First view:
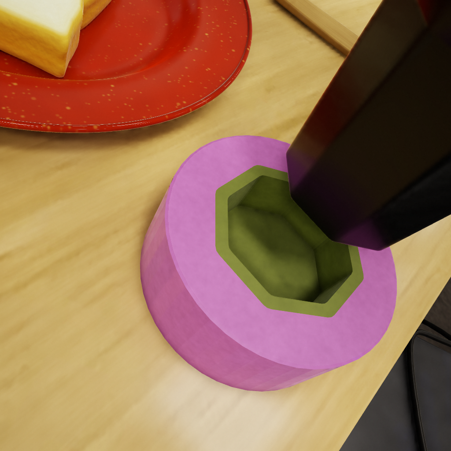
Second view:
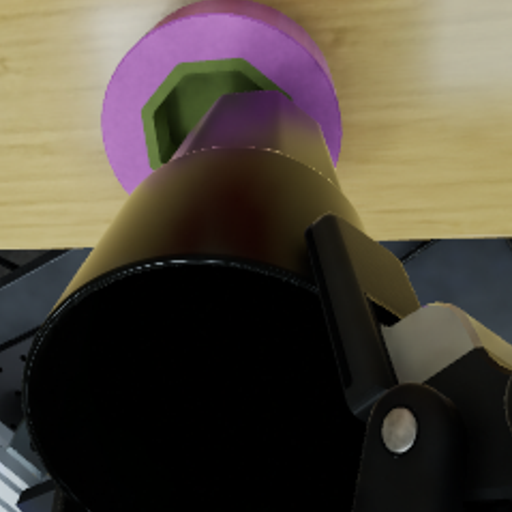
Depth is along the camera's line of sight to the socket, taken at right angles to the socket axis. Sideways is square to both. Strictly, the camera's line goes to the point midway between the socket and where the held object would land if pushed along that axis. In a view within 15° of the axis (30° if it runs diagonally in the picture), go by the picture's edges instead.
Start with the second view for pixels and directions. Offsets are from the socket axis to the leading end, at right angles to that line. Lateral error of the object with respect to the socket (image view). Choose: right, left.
Right

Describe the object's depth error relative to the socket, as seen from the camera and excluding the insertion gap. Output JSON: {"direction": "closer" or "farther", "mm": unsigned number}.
{"direction": "closer", "mm": 4.2}

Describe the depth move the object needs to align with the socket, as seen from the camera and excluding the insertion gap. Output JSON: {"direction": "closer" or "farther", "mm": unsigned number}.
{"direction": "farther", "mm": 4.2}
